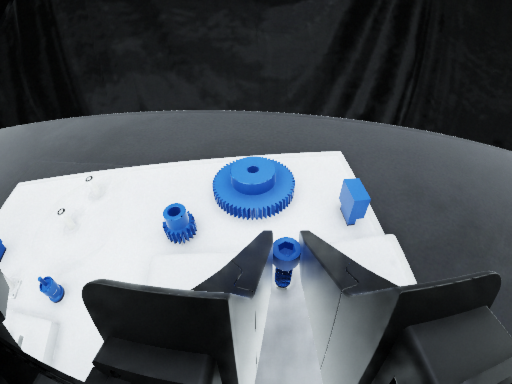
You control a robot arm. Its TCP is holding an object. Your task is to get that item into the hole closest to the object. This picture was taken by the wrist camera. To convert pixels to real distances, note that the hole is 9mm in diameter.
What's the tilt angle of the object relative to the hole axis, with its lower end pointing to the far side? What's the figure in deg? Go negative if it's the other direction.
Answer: -1.2

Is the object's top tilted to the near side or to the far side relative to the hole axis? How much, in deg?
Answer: Far side, 1.2°

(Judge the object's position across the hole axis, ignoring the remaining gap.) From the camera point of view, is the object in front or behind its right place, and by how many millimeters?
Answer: In front, 2.1 mm

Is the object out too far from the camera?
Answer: No

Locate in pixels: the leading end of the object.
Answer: [282, 280]

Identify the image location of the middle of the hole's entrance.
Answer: [282, 282]

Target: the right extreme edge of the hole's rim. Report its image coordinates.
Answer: [291, 283]

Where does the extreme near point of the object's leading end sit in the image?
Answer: [281, 287]

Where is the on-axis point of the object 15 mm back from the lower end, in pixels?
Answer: [284, 264]

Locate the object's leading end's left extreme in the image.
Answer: [274, 279]

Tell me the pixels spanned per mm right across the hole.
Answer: 1.9

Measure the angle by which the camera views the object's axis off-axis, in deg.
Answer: 28.8°

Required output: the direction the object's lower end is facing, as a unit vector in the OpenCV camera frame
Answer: [0.02, 0.75, 0.66]

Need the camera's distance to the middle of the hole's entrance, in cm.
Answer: 13.4 cm

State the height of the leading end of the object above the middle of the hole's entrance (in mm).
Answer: 5.7 mm

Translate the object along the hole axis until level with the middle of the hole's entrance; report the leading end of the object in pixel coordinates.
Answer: [281, 285]
